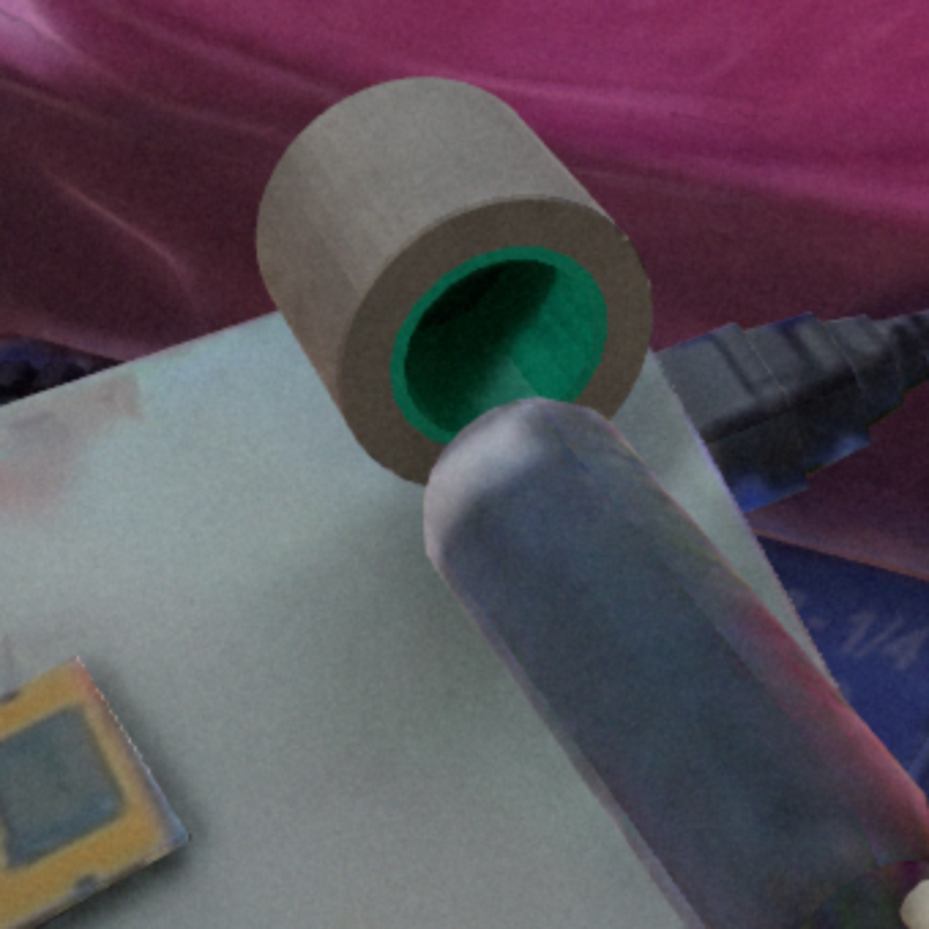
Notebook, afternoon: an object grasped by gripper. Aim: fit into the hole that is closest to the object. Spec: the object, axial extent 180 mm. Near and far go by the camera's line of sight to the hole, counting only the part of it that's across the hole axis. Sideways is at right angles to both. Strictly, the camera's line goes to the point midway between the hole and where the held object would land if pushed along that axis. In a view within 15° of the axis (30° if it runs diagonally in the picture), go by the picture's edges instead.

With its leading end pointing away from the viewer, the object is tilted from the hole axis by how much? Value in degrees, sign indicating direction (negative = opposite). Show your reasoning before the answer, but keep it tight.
If it were straight, the object would be seen about 39° from end-on
It's seen about 47° from end-on
Its tail end leans 47 - 39 = 8° away from the viewer, so its leading end points toward the viewer
Final answer: -8
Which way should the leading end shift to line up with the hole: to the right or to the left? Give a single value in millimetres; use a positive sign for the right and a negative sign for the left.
7.1
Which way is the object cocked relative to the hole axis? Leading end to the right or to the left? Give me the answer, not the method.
left
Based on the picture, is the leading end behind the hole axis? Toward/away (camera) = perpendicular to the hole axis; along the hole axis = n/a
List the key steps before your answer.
Leading end at (502, 468), hole at (500, 349)
Gap along the axis ≈ 34.0 mm
Pushed straight in, it lands at (392, 305)
Its miss has a component of 98.0 px toward the viewer
Scale that way ≈ 7.23 px/mm
Offset = 98.0 / 7.23 = 13.6 mm
Final answer: no
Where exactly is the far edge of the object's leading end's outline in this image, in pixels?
(538, 519)
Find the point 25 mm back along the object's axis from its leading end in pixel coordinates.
(630, 625)
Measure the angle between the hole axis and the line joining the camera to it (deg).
37
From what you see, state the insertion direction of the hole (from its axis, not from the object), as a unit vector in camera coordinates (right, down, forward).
[-0.35, -0.44, 0.83]
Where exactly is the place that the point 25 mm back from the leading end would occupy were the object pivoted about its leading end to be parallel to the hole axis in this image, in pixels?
(601, 615)
